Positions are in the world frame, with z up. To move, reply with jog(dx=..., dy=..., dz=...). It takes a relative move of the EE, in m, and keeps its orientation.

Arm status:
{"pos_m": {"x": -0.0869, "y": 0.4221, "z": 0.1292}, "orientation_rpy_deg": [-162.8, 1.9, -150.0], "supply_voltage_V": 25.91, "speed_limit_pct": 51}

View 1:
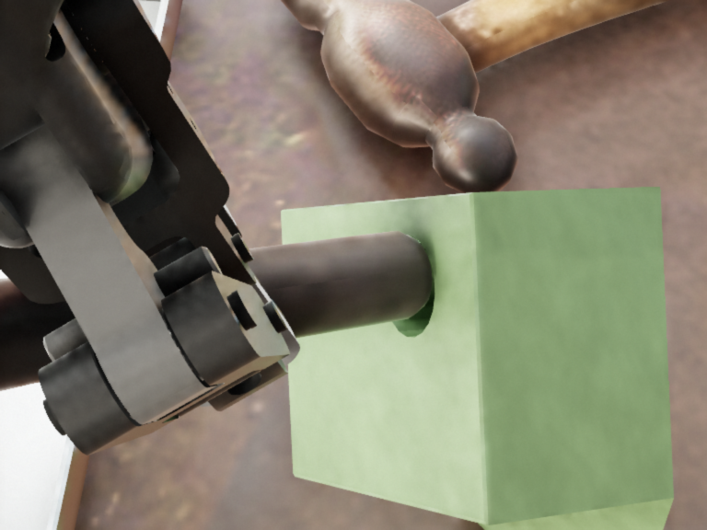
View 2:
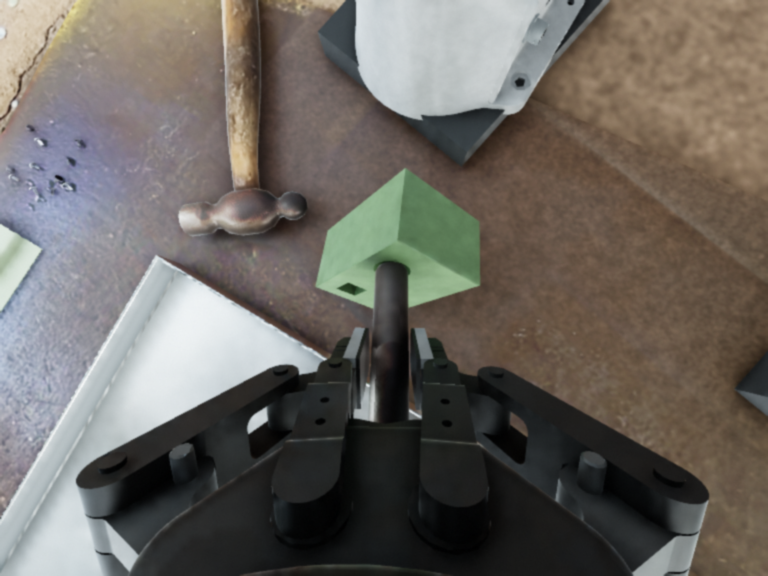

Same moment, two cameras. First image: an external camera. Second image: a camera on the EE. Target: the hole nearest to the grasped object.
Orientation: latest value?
[-162.8, 1.9, -150.0]
